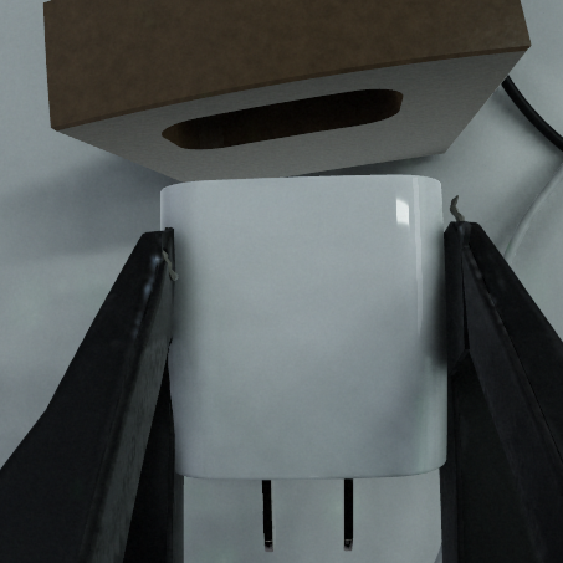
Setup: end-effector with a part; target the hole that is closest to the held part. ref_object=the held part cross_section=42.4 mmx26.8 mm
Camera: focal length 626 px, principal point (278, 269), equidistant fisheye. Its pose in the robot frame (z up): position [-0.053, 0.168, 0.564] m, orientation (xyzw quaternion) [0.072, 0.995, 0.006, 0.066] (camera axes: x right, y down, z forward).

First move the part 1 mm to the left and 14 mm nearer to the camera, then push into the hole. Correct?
No. That move goes the wrong way. Tilt the part's back end 7° to the right and 3° further from the camera, pivoting on its leading end. Roll it 4° anticlockwise, as seen from its back end. Shift the part 1 mm to the left and 14 mm further from the camera. Then guide it straight in.
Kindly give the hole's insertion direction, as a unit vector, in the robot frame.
[0.00, -1.00, 0.00]
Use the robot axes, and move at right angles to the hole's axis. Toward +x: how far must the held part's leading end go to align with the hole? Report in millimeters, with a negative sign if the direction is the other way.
2
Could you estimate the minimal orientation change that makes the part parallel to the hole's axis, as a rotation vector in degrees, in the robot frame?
[-4, 0, 6]
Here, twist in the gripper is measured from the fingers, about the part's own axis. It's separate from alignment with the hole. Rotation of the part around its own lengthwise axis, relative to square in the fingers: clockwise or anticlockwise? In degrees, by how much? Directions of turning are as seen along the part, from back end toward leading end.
anticlockwise, 4°
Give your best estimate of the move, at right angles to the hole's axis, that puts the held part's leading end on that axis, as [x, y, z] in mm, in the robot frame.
[2.1, 0.0, -13.4]
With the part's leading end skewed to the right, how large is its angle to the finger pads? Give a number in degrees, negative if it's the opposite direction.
0
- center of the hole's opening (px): (284, 121)
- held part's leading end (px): (301, 192)
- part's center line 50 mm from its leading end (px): (308, 503)
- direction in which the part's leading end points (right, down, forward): [-0.02, -1.00, 0.04]
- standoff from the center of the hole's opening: 15 mm
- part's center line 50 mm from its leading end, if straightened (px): (343, 495)
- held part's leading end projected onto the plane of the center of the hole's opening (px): (287, 102)
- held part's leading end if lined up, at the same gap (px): (296, 201)
